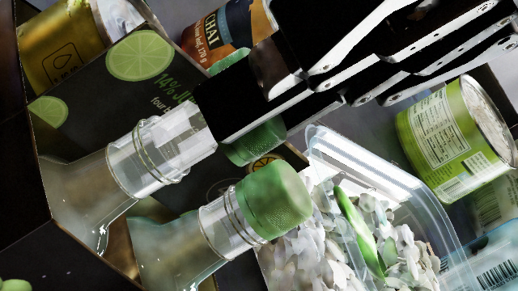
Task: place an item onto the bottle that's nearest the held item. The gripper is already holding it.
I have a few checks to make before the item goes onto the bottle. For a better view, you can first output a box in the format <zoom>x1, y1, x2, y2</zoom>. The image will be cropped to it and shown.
<zoom>150, 40, 300, 190</zoom>
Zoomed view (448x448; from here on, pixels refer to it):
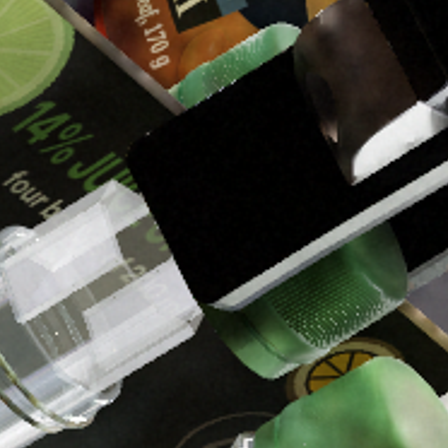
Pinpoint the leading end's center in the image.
x=221, y=286
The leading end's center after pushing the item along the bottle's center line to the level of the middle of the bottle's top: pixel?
x=184, y=309
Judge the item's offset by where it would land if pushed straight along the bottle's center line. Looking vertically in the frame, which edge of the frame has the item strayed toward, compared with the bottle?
The bottom edge
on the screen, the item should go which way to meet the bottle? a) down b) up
b
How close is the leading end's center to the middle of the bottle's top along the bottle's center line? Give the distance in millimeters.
5 mm
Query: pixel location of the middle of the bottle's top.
x=153, y=256
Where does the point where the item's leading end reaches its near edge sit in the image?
x=195, y=303
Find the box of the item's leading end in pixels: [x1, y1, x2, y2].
[159, 193, 281, 380]
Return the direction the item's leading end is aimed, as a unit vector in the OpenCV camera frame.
[-0.83, 0.50, 0.27]
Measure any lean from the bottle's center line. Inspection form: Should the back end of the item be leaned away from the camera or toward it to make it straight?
The back end should be leaned 4° toward the camera.
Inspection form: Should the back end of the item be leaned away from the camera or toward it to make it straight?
The back end should be leaned 4° toward the camera.
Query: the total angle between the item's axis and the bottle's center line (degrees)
4
